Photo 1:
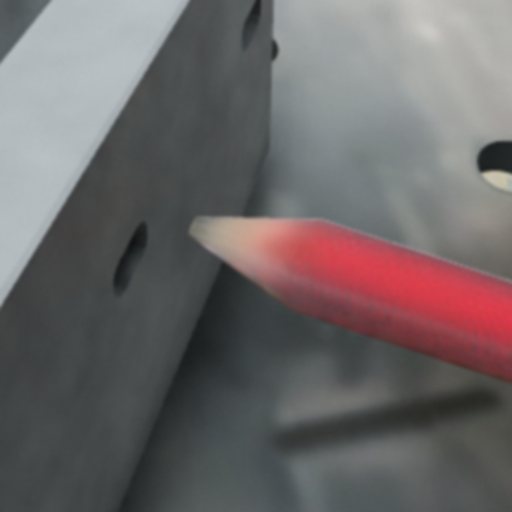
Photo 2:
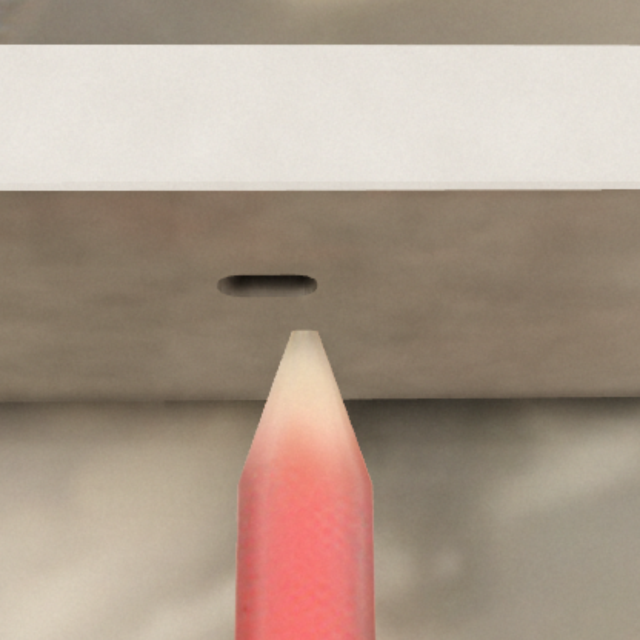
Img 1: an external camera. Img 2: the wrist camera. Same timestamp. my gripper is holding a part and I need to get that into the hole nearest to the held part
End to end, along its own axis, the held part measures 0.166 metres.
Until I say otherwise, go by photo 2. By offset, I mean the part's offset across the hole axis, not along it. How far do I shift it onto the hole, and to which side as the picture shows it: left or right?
4 mm to the left

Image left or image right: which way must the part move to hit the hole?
Image left

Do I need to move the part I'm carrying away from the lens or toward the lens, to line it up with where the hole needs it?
I need to move it away from the lens.

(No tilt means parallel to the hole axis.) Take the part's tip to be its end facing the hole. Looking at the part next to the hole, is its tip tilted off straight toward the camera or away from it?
Its tip is tilted off toward the camera.

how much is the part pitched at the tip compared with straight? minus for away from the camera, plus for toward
+7°
